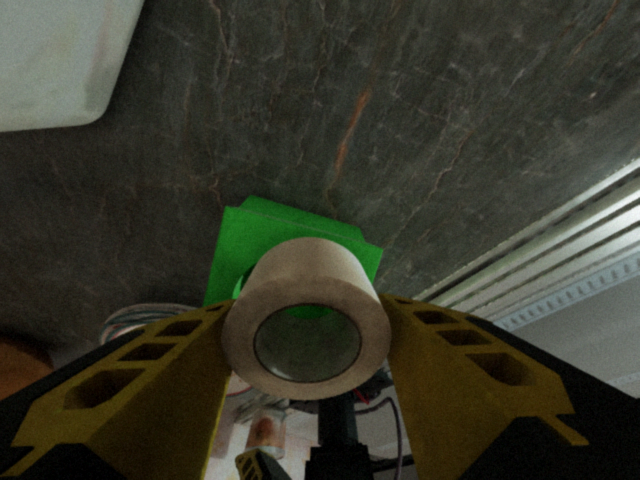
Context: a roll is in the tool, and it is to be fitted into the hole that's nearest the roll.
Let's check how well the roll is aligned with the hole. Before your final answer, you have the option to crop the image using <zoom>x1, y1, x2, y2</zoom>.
<zoom>170, 140, 420, 390</zoom>
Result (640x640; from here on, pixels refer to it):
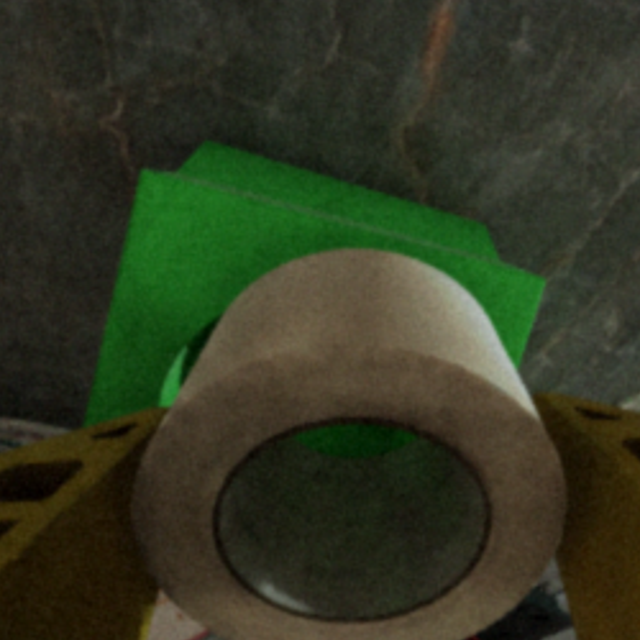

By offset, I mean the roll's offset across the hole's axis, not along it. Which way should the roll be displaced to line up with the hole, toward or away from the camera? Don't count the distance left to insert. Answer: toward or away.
away

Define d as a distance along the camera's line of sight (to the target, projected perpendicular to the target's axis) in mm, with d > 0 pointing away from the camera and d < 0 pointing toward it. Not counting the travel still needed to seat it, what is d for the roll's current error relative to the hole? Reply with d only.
-12

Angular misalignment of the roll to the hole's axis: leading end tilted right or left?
Right

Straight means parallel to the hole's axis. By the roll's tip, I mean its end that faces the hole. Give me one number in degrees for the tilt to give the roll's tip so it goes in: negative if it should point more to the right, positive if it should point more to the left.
+8°

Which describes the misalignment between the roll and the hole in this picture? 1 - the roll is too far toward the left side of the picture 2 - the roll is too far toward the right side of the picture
2

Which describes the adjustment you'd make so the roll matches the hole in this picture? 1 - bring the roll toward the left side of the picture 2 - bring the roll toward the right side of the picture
1

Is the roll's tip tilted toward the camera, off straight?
Yes.

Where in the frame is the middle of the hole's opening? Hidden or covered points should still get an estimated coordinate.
x=301, y=422

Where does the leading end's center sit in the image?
x=356, y=386

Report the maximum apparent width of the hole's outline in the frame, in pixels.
278 px

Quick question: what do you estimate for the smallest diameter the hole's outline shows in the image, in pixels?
251 px

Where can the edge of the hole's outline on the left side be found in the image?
x=158, y=446

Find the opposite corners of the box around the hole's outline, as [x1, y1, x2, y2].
[157, 290, 432, 544]

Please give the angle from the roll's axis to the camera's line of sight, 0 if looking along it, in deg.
36°

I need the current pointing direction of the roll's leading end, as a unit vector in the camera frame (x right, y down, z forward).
[-0.04, -0.36, 0.93]

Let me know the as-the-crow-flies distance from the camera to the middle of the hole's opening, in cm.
12.8 cm

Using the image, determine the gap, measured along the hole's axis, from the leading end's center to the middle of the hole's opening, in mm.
12 mm

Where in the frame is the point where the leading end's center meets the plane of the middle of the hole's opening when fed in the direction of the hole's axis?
x=350, y=366

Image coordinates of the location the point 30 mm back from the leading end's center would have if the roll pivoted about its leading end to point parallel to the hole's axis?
x=377, y=461
